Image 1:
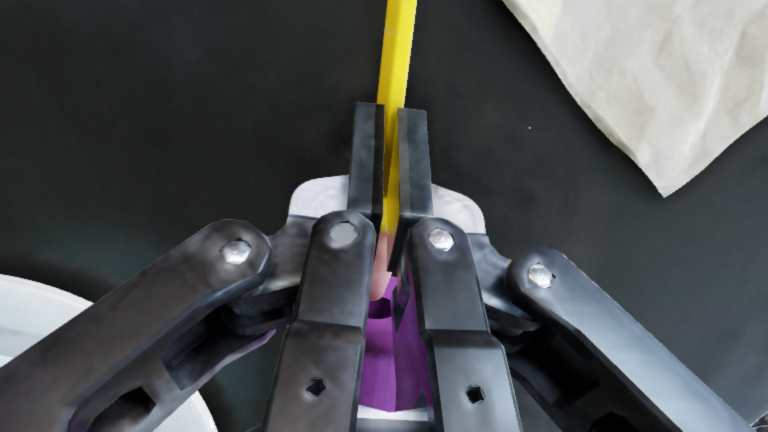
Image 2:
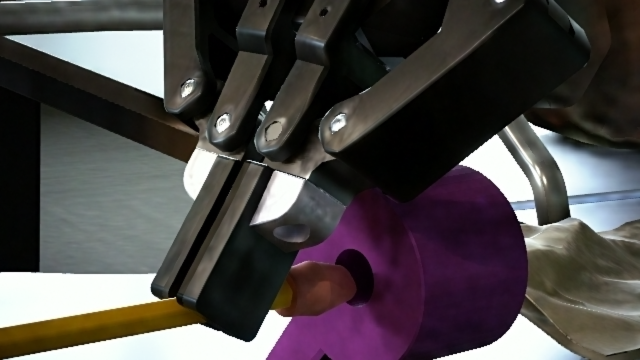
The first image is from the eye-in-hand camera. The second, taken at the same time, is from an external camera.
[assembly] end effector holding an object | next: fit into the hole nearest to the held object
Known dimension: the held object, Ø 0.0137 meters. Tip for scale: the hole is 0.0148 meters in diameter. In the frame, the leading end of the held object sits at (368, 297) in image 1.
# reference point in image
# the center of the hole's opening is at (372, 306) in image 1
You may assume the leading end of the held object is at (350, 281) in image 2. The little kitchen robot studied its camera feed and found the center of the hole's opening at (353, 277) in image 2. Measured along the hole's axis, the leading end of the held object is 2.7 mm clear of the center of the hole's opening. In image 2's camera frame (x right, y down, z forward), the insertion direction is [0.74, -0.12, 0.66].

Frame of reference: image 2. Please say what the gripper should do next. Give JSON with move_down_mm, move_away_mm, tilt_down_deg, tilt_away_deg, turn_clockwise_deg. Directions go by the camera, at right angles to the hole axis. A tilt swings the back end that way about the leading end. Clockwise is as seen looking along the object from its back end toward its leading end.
{"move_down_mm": -0.8, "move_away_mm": 1.4, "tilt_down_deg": 1, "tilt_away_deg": 0, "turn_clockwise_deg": 0}
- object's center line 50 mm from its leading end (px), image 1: (387, 128)
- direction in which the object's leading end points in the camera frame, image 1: [-0.11, 0.95, 0.30]
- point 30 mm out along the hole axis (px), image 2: (262, 296)
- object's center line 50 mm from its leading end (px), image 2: (192, 309)
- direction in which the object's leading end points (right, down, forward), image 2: [0.74, -0.10, 0.66]
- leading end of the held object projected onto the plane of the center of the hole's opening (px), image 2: (357, 280)
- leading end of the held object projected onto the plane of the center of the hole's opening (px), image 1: (367, 305)
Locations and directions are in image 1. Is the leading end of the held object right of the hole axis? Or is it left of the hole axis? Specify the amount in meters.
left, 0.0016 m
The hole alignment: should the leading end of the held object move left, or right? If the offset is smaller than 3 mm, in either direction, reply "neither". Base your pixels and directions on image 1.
neither
